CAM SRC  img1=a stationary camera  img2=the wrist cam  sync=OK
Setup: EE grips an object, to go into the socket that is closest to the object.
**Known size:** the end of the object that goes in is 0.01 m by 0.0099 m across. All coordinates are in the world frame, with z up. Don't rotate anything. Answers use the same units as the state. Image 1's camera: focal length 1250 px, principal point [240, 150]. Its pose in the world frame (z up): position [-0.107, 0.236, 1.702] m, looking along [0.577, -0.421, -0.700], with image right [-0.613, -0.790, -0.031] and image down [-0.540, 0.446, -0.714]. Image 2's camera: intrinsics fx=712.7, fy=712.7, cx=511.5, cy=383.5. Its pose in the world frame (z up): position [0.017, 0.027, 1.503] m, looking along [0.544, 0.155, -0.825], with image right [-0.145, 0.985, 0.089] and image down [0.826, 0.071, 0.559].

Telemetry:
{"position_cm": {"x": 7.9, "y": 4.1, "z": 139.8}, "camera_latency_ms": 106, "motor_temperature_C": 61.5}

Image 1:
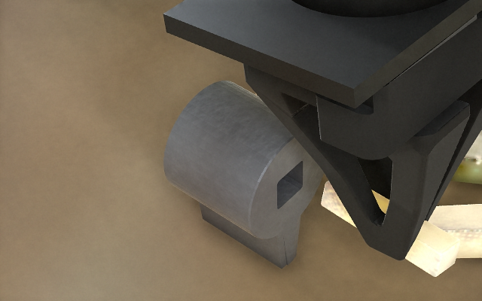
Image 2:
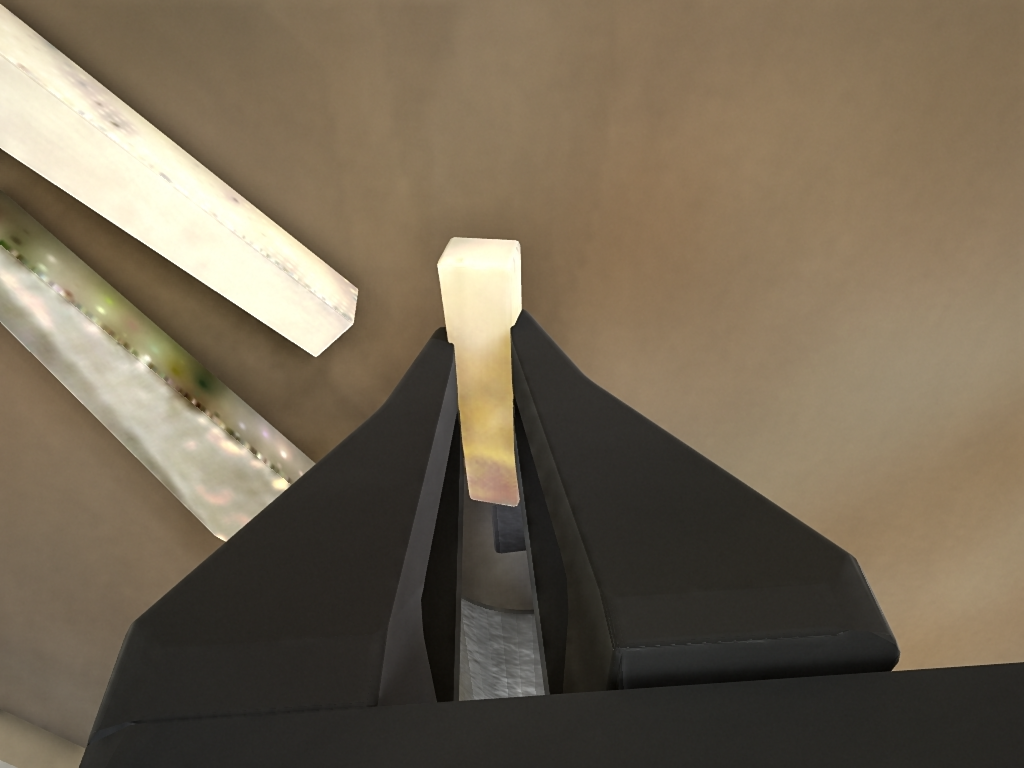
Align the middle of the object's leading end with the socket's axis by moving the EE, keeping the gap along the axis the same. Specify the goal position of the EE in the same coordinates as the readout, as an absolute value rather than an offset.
{"x": 7.8, "y": 4.6, "z": 139.5}
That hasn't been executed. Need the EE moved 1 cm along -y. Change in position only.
{"x": 0.0, "y": -1.0, "z": 0.0}
